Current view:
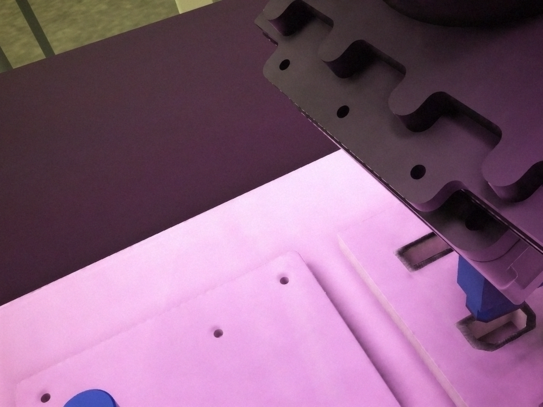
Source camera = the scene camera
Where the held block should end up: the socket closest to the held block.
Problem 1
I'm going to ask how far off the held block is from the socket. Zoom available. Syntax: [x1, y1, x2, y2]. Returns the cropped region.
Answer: [433, 280, 543, 390]
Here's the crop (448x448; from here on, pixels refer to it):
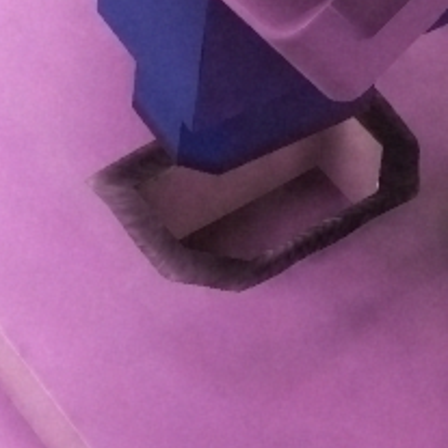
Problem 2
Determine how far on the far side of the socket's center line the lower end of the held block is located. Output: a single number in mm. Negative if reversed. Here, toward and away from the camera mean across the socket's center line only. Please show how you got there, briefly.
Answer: Bottom at (261, 102), socket at (271, 179)
Gap along the axis ≈ 12.2 mm
Pushed straight in, it lands at (252, 194)
Its miss has a component of 16.9 px nearer to the camera
Scale that way ≈ 11.01 px/mm
Offset = 16.9 / 11.01 = 1.5 mm
Answer: -1.5
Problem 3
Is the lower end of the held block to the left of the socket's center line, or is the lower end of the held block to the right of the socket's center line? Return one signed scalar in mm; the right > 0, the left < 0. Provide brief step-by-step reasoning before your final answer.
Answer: Bottom at (261, 102), socket at (271, 179)
Gap along the axis ≈ 12.2 mm
Pushed straight in, it lands at (252, 194)
Its miss has a component of 17.3 px to the left
Scale that way ≈ 14.02 px/mm
Offset = 17.3 / 14.02 = 1.2 mm
Answer: -1.2
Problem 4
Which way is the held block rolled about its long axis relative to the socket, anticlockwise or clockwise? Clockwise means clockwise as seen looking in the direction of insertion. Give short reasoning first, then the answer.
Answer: Across its bottom, its midline runs from (161, 145) to (359, 60)
Matched to the socket, that would run from (165, 151) to (355, 55)
So it's rolled about 4° clockwise
Answer: Clockwise
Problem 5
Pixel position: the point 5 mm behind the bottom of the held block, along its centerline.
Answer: (267, 62)
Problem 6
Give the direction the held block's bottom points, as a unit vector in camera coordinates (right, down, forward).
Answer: [0.16, 0.70, 0.70]
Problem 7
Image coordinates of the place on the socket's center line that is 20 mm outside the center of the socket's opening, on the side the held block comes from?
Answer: (287, 24)
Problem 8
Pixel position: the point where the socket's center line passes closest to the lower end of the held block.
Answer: (280, 88)
